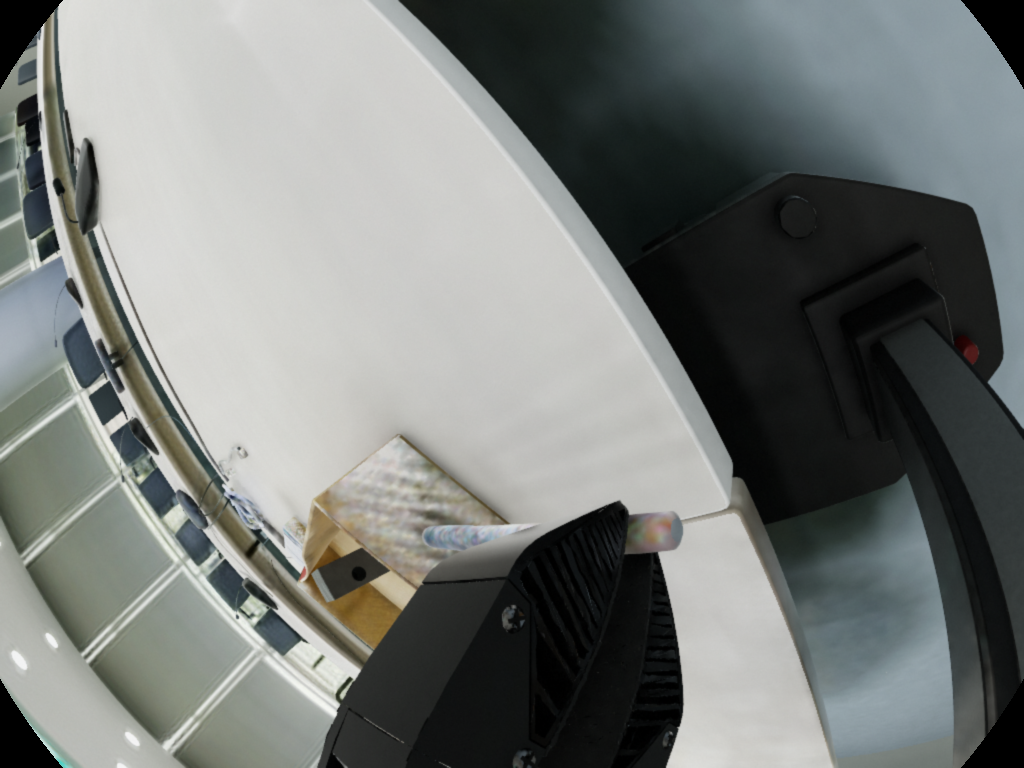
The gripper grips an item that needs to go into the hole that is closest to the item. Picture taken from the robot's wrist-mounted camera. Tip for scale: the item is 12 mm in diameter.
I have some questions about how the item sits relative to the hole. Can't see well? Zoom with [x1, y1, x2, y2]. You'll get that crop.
[330, 470, 480, 620]
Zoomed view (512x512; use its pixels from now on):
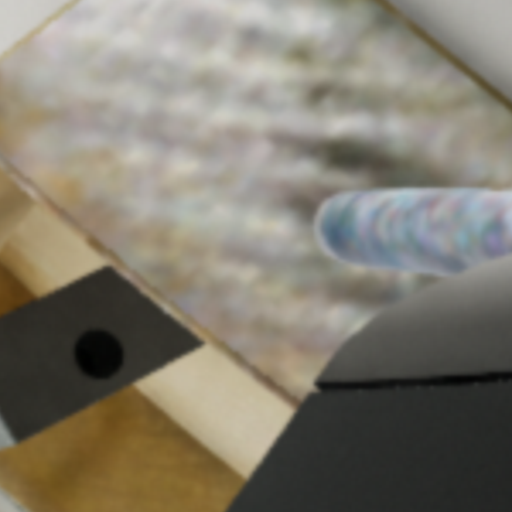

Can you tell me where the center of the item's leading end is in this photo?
(342, 227)

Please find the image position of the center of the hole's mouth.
(98, 354)

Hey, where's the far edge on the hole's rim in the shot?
(120, 343)

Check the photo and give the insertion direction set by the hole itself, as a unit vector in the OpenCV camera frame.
[-0.55, 0.51, 0.67]

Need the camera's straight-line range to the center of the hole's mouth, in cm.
36.4 cm

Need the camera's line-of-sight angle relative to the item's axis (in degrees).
24 deg

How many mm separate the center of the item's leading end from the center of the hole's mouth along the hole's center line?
Hard to tell when looking along the axis: roughly 123 to 160 mm. A look from the side would help.

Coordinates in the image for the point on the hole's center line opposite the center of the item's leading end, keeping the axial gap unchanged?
(327, 239)

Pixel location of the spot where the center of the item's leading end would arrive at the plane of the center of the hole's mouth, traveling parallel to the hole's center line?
(109, 346)

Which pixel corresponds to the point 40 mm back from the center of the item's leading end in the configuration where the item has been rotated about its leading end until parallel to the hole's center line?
(460, 164)

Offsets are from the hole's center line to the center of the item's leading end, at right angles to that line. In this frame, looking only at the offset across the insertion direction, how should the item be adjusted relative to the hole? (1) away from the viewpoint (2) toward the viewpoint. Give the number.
2

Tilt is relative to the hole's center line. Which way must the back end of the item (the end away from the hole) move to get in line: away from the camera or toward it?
Away from the camera

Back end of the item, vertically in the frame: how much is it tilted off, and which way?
12°, down
